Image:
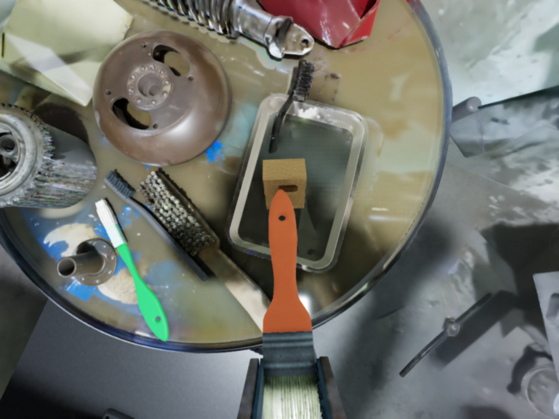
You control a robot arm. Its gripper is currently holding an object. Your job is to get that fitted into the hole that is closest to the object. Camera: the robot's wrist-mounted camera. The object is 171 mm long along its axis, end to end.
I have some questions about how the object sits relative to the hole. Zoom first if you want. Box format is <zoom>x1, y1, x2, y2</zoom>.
<zoom>230, 150, 330, 250</zoom>
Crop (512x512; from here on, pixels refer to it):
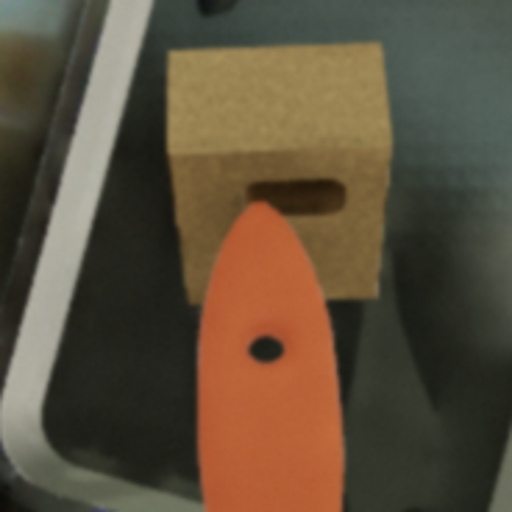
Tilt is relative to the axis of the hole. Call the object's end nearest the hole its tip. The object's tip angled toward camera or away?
toward
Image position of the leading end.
(259, 207)
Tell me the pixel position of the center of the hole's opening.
(294, 198)
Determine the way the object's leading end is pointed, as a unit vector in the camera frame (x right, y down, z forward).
[-0.04, -0.93, 0.37]
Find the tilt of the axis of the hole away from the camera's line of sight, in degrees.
52°
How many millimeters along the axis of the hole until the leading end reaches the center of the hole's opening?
1.4 mm
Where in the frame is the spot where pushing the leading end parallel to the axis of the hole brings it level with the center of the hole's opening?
(259, 201)
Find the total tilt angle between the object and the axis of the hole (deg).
11°
